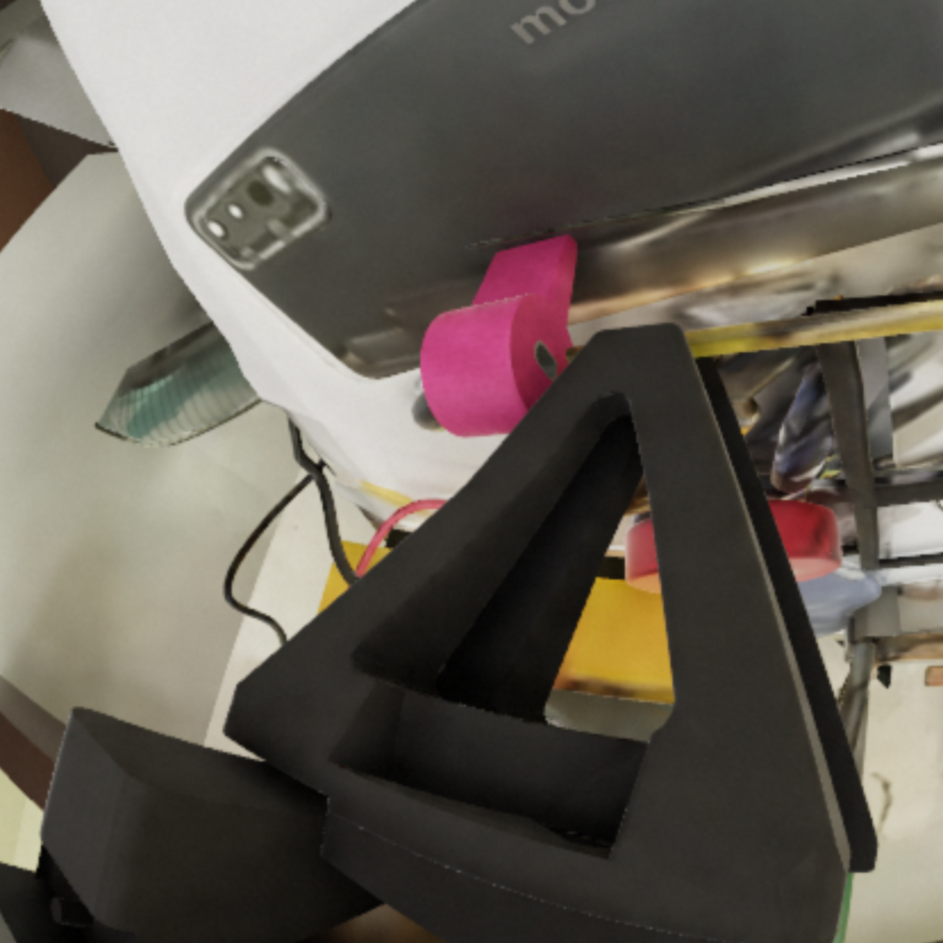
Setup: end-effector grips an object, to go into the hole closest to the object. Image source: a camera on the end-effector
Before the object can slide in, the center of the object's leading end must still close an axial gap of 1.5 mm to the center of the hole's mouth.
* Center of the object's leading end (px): (570, 359)
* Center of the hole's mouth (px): (546, 360)
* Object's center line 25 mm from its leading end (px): (714, 343)
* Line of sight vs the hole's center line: 62 degrees
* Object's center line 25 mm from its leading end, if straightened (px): (714, 336)
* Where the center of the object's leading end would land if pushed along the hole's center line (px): (562, 360)
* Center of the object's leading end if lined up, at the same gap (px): (554, 359)
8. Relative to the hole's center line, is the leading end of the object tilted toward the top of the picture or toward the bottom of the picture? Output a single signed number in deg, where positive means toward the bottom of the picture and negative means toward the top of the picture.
-2
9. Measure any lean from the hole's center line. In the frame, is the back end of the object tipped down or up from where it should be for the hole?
down
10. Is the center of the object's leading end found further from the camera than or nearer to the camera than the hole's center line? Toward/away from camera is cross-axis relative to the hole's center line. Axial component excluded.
Further
